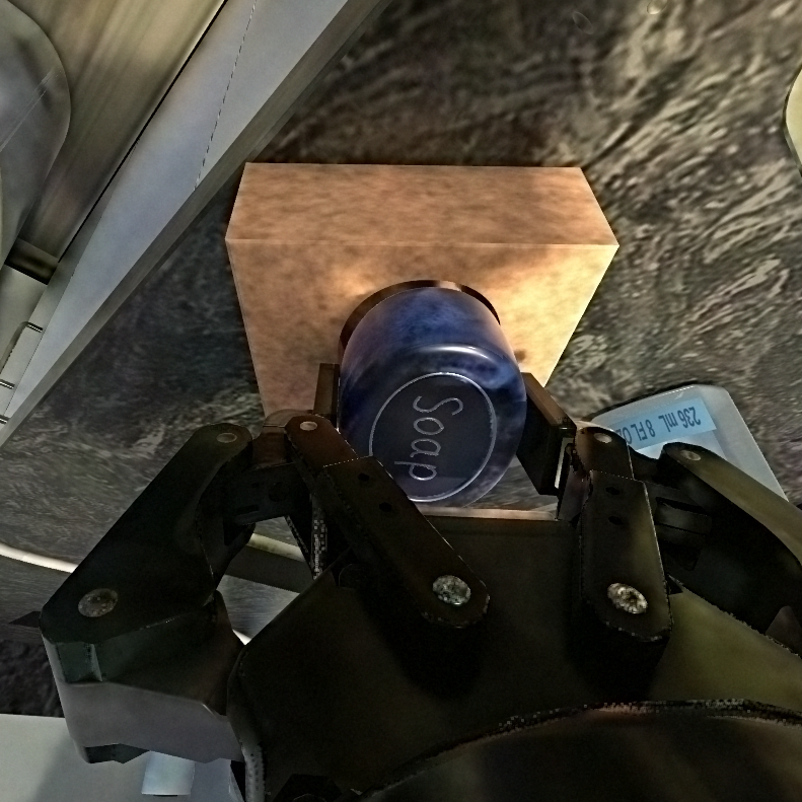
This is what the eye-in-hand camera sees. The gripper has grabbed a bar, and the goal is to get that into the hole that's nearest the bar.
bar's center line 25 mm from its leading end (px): (429, 433)
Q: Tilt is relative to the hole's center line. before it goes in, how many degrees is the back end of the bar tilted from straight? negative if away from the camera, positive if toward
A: +13.8°
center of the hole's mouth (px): (416, 359)
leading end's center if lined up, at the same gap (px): (418, 389)
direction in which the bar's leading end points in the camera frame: [0.00, -0.60, 0.80]
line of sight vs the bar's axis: 40.2°
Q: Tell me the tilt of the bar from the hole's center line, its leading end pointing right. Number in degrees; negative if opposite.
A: -3.3
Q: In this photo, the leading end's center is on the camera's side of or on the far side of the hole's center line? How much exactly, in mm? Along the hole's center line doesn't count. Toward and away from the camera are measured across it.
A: camera's side, 5.4 mm
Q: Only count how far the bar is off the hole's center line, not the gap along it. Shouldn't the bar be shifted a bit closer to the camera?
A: No
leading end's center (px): (420, 380)
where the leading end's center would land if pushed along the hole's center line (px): (417, 349)
